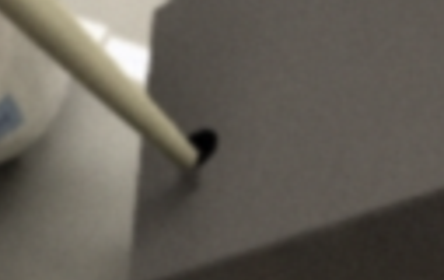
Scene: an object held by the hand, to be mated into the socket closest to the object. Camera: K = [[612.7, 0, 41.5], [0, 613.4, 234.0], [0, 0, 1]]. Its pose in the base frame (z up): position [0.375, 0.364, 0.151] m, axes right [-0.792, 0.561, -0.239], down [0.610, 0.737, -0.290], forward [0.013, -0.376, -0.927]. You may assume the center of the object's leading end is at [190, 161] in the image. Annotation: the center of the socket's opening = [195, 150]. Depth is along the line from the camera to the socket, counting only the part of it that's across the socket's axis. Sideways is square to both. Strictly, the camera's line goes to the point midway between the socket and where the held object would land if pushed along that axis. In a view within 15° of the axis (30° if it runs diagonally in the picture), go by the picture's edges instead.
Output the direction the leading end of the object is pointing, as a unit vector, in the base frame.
[-0.24, 0.57, -0.79]
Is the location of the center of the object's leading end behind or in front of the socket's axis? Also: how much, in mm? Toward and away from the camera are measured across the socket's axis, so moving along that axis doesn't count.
In front, 4 mm
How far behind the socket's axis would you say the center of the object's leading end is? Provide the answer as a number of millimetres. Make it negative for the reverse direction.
-4
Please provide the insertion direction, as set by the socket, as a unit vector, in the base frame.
[-0.25, 0.56, -0.79]
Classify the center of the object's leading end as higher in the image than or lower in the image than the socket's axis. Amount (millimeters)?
Lower, 1 mm
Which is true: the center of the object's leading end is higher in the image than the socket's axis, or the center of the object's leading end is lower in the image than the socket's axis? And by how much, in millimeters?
Lower, 1 mm
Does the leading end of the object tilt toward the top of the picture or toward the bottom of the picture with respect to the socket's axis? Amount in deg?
Down, 1 degree
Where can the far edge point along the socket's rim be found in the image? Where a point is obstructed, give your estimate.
[184, 140]
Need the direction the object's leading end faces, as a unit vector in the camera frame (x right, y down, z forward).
[0.70, 0.50, 0.52]
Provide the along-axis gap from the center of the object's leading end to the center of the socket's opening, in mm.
2 mm
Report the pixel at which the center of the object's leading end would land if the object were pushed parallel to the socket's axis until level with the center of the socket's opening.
[199, 171]
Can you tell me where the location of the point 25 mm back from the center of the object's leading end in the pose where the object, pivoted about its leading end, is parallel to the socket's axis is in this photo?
[50, 27]
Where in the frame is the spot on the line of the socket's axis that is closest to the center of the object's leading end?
[185, 140]
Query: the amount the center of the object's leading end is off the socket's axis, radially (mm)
4 mm
